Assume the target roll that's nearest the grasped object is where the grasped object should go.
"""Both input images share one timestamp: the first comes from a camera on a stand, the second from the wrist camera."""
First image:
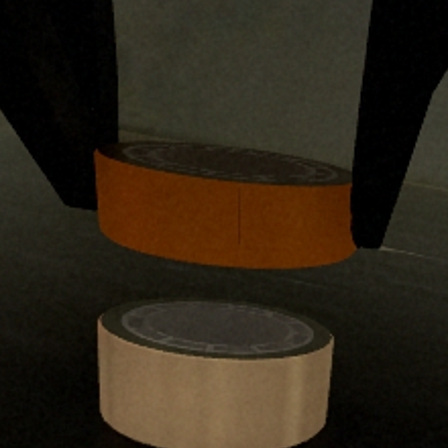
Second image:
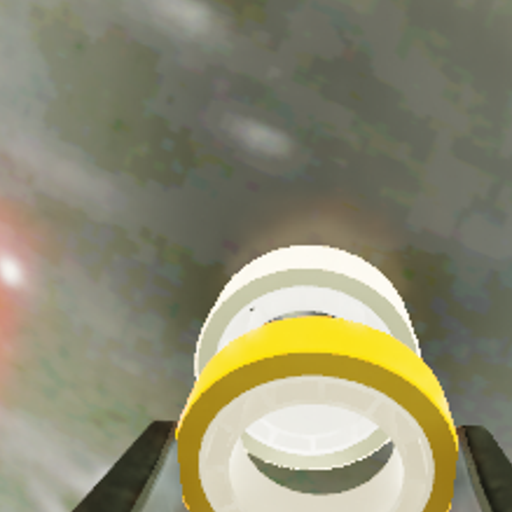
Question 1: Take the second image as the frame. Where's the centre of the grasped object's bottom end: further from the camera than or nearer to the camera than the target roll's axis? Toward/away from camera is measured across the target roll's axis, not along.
Further
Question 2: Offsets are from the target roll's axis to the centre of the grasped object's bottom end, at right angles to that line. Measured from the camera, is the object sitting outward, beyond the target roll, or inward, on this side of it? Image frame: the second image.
Outward
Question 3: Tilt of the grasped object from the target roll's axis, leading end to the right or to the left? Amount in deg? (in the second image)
1 degree right
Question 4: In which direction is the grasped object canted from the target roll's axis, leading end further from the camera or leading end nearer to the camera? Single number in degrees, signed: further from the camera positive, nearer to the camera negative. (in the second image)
-4
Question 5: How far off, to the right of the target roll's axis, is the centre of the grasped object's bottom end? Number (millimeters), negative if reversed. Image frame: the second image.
2.3
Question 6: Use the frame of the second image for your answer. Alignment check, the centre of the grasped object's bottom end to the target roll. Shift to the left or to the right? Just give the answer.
Left
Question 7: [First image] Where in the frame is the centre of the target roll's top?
[221, 325]
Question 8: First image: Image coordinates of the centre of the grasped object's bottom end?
[233, 235]
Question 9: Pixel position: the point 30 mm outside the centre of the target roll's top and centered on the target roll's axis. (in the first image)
[227, 154]
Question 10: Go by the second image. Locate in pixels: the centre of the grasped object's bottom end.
[318, 434]
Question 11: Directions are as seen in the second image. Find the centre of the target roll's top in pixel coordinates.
[307, 375]
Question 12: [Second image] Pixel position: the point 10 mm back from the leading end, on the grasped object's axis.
[316, 468]
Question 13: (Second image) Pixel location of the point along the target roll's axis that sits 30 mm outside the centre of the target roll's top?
[302, 455]
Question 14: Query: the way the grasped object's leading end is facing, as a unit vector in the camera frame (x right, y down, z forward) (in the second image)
[-0.04, -0.11, 0.99]
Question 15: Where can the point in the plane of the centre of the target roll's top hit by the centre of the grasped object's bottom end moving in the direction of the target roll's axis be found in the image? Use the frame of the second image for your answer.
[319, 391]
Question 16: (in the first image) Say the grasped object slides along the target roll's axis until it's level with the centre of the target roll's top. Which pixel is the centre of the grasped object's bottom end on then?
[229, 331]
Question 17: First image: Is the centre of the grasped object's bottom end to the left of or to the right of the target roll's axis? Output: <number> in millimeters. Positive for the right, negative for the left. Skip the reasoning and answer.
1.5
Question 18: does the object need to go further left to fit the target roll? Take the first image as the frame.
yes
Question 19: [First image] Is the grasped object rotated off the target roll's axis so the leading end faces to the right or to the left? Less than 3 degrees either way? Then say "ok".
ok
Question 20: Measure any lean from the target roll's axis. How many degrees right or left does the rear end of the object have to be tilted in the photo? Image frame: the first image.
2° right.
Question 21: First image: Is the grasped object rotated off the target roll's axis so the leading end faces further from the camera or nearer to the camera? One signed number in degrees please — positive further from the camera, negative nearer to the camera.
4
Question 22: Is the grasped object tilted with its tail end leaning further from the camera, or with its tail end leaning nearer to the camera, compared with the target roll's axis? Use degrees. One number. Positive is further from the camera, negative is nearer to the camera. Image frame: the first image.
-4
